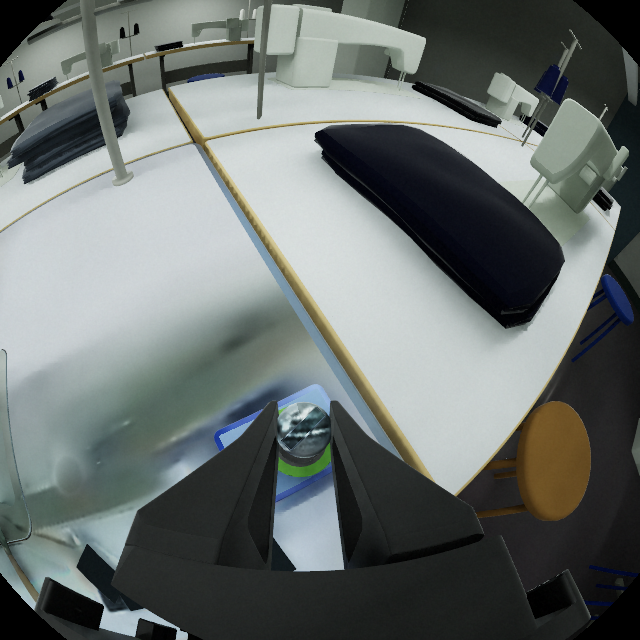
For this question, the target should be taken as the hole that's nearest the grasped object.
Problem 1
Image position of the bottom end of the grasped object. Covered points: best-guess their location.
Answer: (304, 431)
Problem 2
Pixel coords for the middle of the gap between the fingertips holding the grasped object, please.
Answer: (304, 411)
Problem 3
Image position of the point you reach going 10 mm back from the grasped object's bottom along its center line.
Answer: (303, 429)
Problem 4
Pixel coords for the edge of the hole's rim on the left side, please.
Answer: (276, 439)
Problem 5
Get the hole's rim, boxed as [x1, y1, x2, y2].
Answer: [276, 417, 323, 463]
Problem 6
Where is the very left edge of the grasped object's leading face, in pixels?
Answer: (277, 430)
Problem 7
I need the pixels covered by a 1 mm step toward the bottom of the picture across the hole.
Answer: 1.9
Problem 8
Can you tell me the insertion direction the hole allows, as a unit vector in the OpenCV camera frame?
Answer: [-0.14, 0.50, 0.86]
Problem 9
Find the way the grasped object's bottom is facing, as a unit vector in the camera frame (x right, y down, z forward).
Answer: [-0.05, 0.49, 0.87]
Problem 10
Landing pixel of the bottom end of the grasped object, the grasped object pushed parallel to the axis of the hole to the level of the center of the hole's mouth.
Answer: (300, 437)
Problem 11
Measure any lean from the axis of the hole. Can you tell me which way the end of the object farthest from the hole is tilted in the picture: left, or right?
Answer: Left
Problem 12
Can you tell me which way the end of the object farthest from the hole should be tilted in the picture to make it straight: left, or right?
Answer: Right
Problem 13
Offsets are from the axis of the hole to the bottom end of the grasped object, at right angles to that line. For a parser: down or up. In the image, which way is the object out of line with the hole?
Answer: up
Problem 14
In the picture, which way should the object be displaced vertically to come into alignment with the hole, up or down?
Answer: Down
